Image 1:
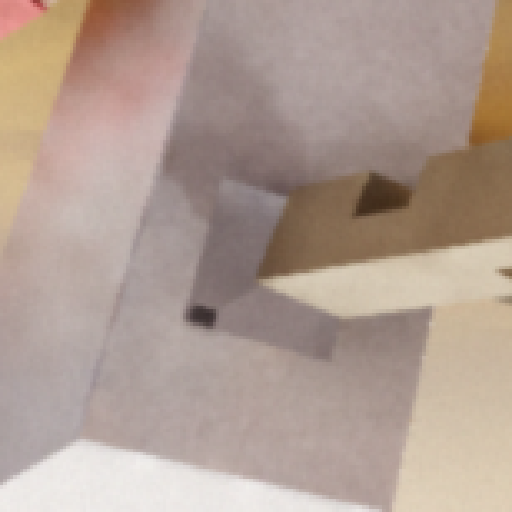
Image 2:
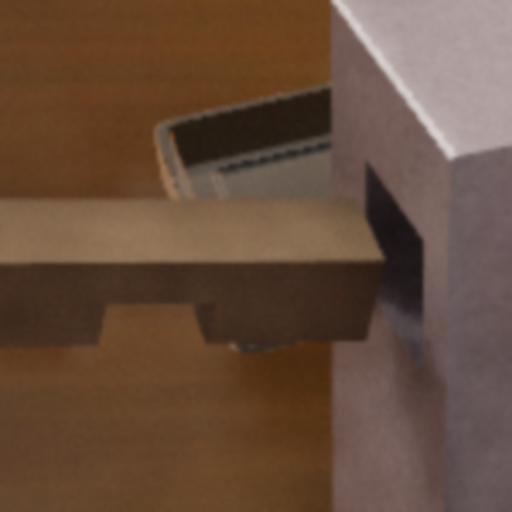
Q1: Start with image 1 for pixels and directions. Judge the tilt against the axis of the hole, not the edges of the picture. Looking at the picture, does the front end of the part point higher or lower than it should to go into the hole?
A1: higher
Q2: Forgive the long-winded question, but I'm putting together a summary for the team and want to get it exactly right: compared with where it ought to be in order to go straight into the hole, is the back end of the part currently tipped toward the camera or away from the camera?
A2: Toward
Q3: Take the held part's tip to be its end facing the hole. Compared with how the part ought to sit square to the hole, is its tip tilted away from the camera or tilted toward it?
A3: Away from the camera
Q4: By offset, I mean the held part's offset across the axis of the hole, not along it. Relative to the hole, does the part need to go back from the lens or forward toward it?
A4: Forward toward the lens, 2.9 mm.
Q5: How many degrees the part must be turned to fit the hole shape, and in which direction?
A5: 4.2° counterclockwise
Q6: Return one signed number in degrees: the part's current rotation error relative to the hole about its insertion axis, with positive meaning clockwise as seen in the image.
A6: 4.2
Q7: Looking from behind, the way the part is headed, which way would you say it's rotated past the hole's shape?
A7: Clockwise.
